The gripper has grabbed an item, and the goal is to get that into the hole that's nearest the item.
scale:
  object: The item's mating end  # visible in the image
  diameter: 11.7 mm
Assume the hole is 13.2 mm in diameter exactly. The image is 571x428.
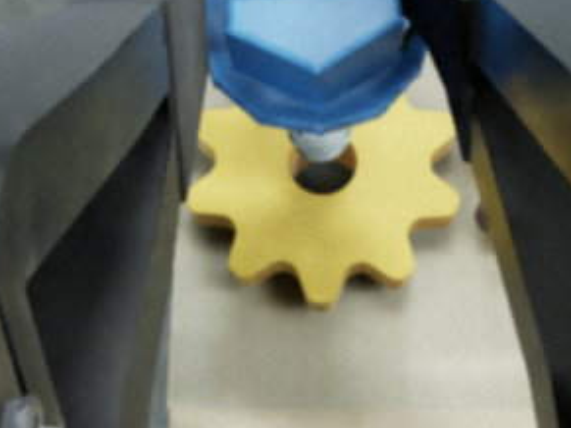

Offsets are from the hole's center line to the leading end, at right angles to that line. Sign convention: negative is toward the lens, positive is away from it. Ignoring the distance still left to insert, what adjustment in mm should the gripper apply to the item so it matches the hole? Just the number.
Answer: -1.7
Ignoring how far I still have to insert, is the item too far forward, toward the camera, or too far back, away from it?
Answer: It's too far back.
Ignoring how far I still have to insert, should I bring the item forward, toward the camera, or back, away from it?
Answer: I should bring it forward.
